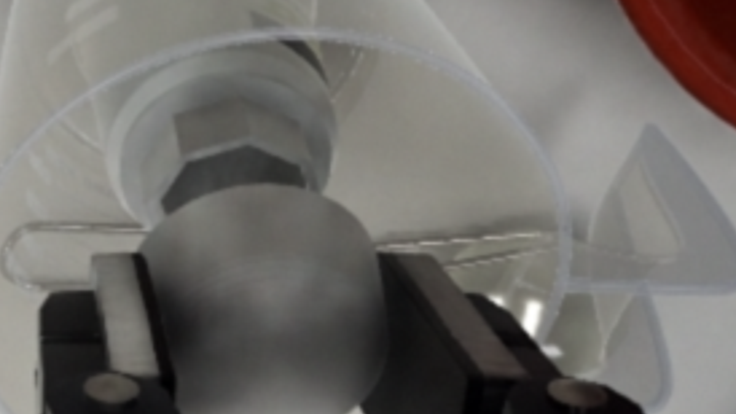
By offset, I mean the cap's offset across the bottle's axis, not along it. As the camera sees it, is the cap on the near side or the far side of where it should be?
the near side
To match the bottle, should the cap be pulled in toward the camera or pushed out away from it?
Pushed out
